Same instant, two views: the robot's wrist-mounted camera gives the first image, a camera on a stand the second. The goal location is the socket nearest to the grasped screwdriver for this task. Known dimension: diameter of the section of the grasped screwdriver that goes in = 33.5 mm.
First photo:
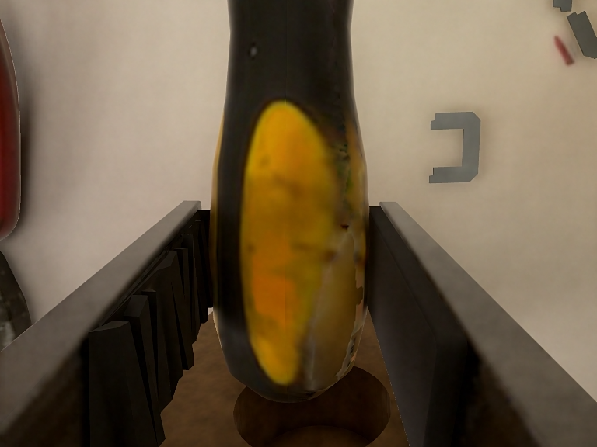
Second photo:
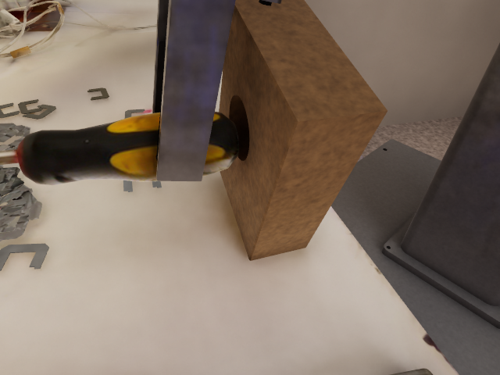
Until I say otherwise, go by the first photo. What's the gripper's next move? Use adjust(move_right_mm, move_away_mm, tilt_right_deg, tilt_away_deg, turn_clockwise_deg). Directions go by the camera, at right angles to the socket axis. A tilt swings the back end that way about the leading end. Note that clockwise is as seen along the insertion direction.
adjust(4.7, -3.9, -5, -1, 0)
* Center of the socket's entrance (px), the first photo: (311, 401)
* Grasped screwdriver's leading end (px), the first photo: (289, 382)
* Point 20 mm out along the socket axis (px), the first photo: (306, 316)
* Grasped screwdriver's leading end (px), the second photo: (236, 139)
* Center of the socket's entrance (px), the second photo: (238, 128)
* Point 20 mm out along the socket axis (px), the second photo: (200, 132)
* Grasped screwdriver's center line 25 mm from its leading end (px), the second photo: (187, 144)
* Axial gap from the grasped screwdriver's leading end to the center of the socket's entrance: 2 mm
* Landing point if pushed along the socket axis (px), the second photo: (241, 139)
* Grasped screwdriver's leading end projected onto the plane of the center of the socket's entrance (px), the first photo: (290, 392)
